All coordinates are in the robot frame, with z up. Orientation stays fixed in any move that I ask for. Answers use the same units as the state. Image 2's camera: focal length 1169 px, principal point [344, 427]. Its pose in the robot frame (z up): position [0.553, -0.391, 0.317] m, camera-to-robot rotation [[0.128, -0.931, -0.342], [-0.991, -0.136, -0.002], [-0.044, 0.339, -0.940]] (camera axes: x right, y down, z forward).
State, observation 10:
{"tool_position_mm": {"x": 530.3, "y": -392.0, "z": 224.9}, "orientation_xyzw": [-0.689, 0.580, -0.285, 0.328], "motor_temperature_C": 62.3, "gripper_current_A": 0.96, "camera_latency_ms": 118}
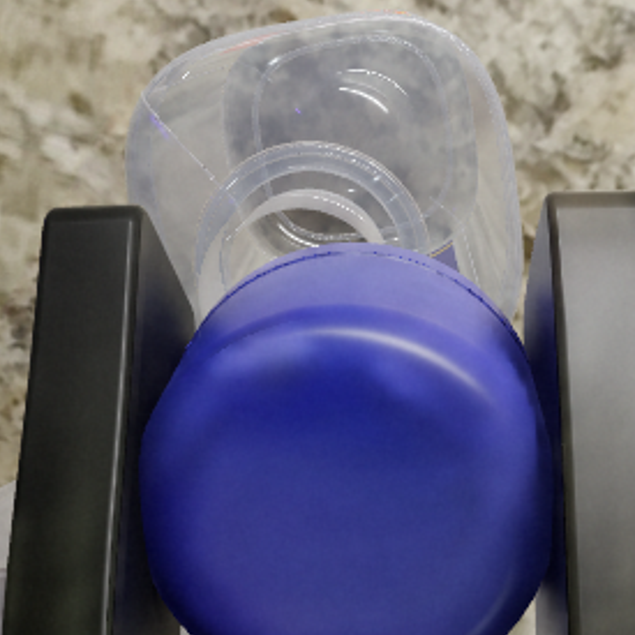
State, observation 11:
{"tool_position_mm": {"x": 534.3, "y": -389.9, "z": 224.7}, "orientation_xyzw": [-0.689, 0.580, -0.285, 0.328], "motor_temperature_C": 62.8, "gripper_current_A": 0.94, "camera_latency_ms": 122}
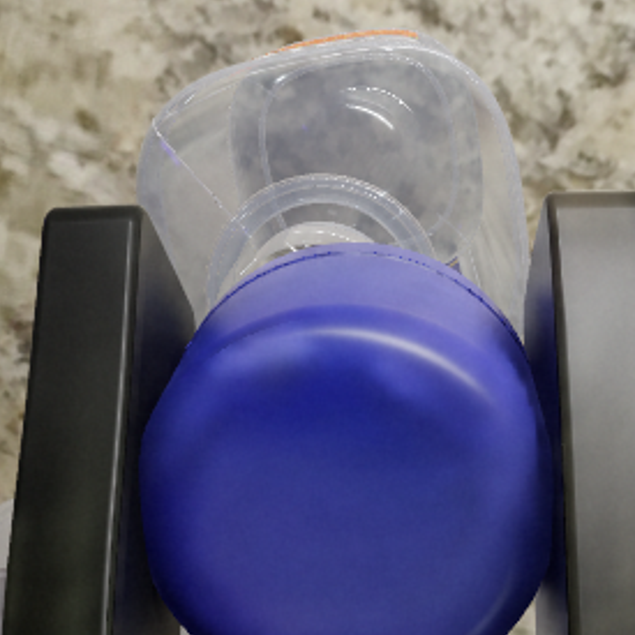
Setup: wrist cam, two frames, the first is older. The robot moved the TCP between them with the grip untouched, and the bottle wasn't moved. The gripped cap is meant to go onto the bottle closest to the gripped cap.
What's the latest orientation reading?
[-0.689, 0.580, -0.285, 0.328]
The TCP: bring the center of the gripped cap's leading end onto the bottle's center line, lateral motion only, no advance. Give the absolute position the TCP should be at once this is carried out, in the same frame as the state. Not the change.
{"x": 529.1, "y": -383.6, "z": 224.7}
